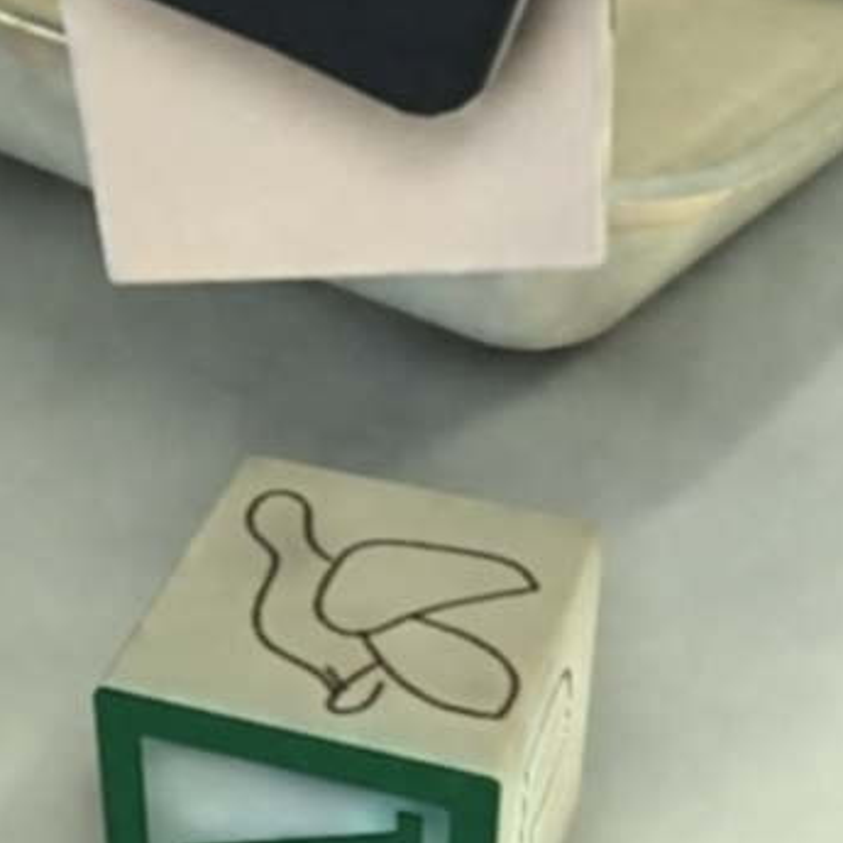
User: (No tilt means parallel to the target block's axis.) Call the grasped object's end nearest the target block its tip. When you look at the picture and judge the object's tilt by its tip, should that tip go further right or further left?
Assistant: The tip should go further left.
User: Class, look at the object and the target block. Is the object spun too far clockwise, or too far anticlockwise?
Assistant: anticlockwise
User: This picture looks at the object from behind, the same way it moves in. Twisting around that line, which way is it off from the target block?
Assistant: Counterclockwise.
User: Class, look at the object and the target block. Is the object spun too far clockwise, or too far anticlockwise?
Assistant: anticlockwise
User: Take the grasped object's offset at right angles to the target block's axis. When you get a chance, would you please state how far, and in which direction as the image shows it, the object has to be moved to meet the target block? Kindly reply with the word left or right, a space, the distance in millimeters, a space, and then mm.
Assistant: left 0.8 mm
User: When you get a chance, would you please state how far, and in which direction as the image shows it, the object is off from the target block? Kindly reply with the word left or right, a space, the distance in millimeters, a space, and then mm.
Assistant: right 0.8 mm
